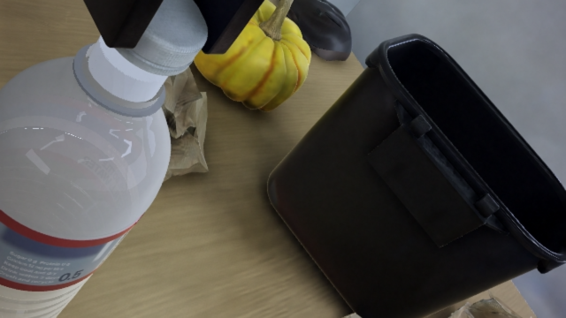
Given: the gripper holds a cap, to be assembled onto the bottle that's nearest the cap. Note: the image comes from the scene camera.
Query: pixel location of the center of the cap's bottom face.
[148, 36]

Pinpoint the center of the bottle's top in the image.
[136, 53]

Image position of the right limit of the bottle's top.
[169, 74]

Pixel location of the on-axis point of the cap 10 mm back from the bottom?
[165, 13]

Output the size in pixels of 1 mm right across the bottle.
3.6

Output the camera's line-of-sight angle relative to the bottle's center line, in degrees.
53

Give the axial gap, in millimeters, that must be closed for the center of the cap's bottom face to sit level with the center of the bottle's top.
7.5 mm

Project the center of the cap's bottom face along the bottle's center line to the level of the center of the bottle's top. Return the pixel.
[137, 53]

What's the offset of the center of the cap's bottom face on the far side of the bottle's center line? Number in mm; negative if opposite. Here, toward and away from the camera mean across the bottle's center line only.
0.2

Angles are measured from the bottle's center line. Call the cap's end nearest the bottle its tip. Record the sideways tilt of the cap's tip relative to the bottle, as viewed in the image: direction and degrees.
Left, 4°

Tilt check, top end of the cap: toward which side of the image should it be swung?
Left

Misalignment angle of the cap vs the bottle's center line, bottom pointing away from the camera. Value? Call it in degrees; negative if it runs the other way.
4

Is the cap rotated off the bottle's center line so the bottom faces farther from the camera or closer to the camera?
farther
